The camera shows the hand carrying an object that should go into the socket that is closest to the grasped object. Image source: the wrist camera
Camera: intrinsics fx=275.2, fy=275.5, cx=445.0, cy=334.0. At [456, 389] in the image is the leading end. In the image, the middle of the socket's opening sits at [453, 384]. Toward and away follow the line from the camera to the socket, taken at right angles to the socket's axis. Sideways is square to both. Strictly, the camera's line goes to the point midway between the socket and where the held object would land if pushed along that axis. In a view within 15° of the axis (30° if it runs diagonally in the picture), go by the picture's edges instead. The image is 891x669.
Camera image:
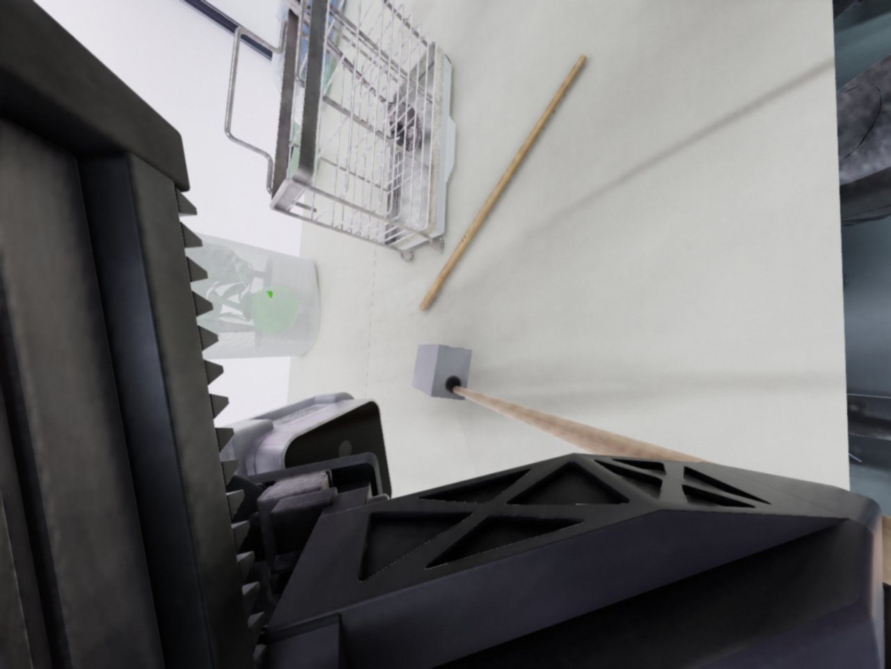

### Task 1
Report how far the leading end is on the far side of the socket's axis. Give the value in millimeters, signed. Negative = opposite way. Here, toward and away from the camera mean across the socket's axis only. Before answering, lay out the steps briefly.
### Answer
Leading end at [456, 389], socket at [453, 384]
Gap along the axis ≈ 3.5 mm
Pushed straight in, it lands at [454, 388]
Its miss has a component of 2.2 px to the far side
Scale that way ≈ 1.33 px/mm
Offset = 2.2 / 1.33 = 1.7 mm
Final answer: 1.7
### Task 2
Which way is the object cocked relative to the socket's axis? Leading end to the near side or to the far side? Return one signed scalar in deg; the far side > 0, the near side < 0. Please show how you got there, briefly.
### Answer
Leading end at [456, 389]
50 mm back along its center line: [492, 402]
If it were straight, that would be at [492, 403]
The difference has a component of 0.5 px to the near side
At about 1.71 px/mm, that's 0.5 / 1.71 = 0.3 mm
Its rear end leans asin(0.3 / 50) = 0° that way
Final answer: 0
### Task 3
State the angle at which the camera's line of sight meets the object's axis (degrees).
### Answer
23
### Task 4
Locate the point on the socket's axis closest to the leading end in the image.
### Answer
[455, 385]
